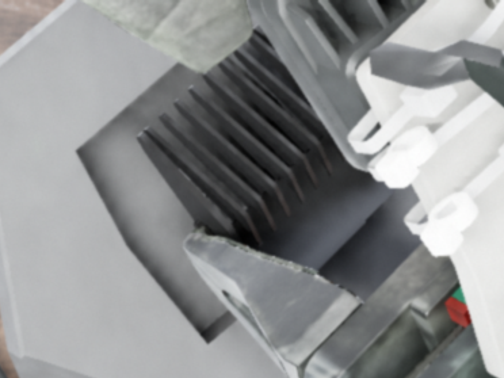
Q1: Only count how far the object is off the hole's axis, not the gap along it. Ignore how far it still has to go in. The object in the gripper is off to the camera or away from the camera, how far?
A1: Away from the camera, 9 mm.
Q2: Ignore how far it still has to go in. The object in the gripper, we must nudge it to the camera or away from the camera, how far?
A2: To the camera, 9 mm.
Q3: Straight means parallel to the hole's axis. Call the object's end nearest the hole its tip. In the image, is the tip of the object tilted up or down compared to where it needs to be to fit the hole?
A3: down
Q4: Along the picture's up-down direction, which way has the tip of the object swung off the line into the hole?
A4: Downward
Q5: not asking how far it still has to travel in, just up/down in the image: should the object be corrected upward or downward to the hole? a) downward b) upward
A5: a
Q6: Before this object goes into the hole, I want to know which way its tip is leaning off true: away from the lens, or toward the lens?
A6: Toward the lens
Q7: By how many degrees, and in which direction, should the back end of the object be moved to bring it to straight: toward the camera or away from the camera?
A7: 2°, toward the camera
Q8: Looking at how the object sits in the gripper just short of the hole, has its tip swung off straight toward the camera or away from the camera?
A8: Its tip has swung 2° toward the camera.
